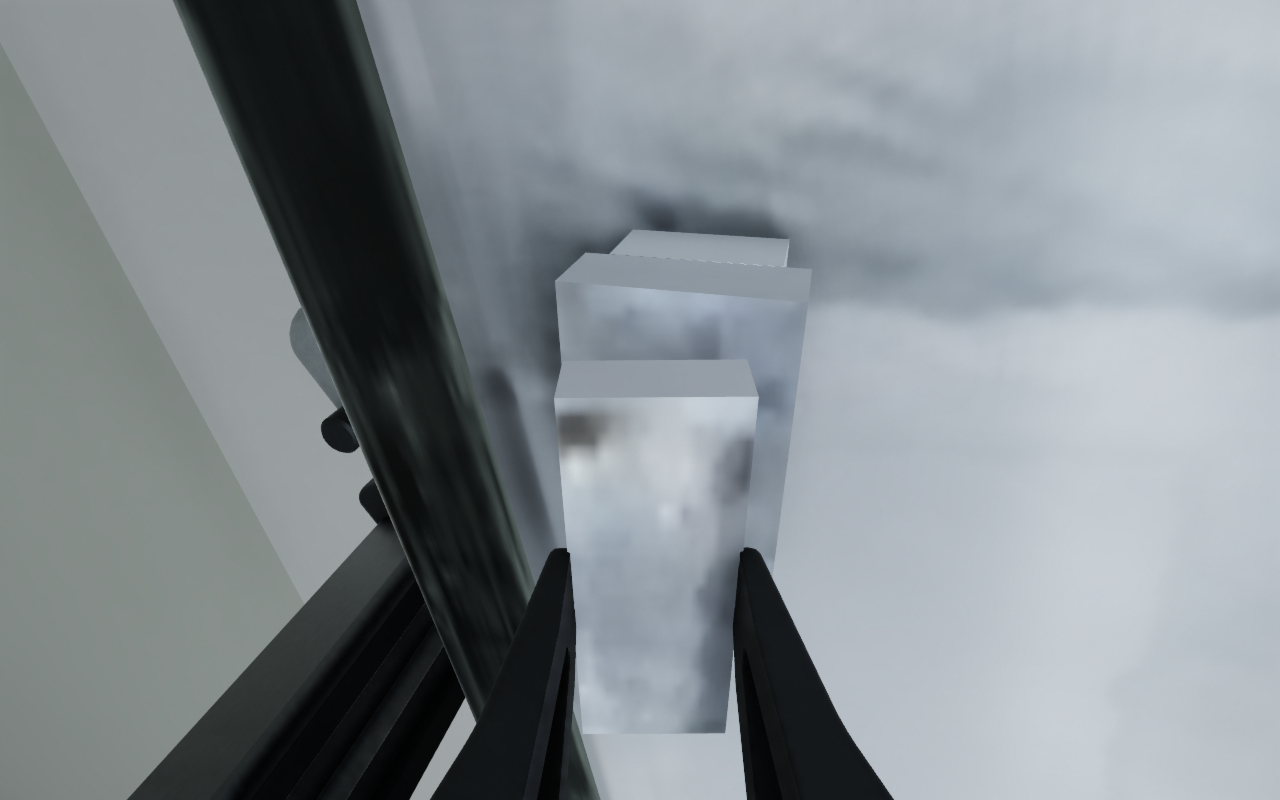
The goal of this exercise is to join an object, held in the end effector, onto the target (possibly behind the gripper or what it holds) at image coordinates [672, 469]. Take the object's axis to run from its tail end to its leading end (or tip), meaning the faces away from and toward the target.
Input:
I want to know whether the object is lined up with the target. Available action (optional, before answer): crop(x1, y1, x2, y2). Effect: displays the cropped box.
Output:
crop(420, 50, 1170, 800)
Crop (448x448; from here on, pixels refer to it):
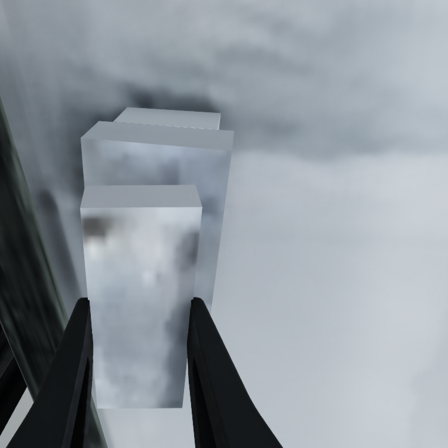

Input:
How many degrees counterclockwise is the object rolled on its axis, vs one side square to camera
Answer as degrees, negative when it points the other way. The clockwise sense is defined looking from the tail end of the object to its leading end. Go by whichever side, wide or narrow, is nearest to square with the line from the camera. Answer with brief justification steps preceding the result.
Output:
Across its leading end, its midline runs from (93, 297) to (185, 297)
Square to the camera, that would run from (93, 298) to (185, 296)
So it's rolled about 1° clockwise
Answer: -1

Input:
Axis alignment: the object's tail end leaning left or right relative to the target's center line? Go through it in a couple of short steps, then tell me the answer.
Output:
Leading end at (139, 297)
10 mm back along its center line: (140, 321)
If it were straight, that would be at (131, 320)
The difference has a component of 8.5 px right
At about 3.44 px/mm, that's 8.5 / 3.44 = 2.5 mm
Its tail end leans asin(2.5 / 10) = 14° that way, so its leading end points left
Answer: right

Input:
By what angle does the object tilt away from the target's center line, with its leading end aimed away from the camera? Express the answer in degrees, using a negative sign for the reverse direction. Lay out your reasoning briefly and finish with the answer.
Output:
Leading end at (139, 297)
10 mm back along its center line: (140, 321)
If it were straight, that would be at (131, 320)
The difference has a component of 1.5 px closer to the camera
At about 2.36 px/mm, that's 1.5 / 2.36 = 0.6 mm
Its tail end leans asin(0.6 / 10) = 3° that way, so its leading end points farther from the camera
Answer: 3

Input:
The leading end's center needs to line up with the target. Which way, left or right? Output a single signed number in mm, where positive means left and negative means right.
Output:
1.8

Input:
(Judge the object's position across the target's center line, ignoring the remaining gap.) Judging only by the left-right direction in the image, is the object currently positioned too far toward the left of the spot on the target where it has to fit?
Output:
No

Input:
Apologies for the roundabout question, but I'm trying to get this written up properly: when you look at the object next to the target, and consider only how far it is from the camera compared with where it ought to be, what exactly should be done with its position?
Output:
Move it closer to the camera

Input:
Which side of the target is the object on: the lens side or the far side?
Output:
the far side
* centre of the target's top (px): (150, 250)
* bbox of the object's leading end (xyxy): [85, 184, 195, 378]
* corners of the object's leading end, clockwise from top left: (85, 185), (195, 184), (178, 378), (99, 378)
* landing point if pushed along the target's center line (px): (151, 264)
